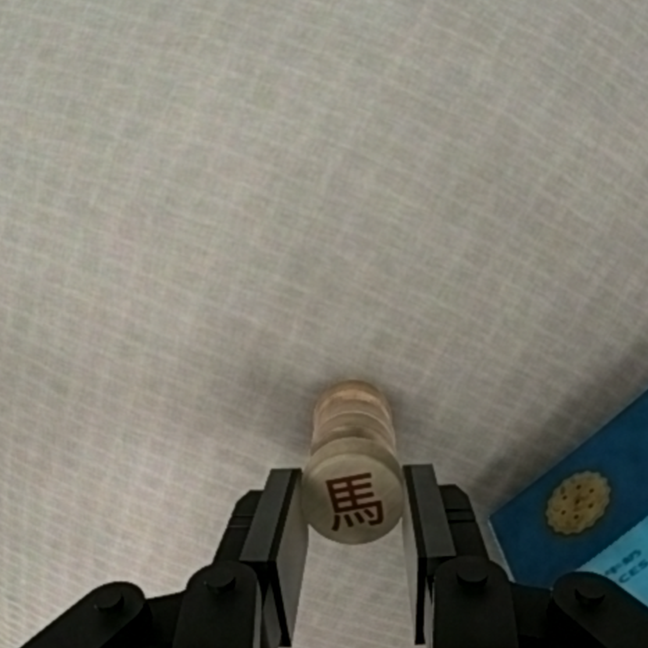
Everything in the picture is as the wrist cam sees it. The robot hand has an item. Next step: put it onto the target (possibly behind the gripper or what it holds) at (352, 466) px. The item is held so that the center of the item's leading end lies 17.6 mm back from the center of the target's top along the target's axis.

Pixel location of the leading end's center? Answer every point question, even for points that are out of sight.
(353,481)
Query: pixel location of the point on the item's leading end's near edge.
(354,435)
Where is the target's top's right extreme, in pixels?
(396,467)
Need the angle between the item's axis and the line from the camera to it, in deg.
28.8 degrees
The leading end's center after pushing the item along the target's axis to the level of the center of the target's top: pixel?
(354,447)
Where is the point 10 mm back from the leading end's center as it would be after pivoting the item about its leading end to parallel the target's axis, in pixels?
(353,503)
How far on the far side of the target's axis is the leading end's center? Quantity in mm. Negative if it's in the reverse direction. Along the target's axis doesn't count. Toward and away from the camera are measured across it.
-6
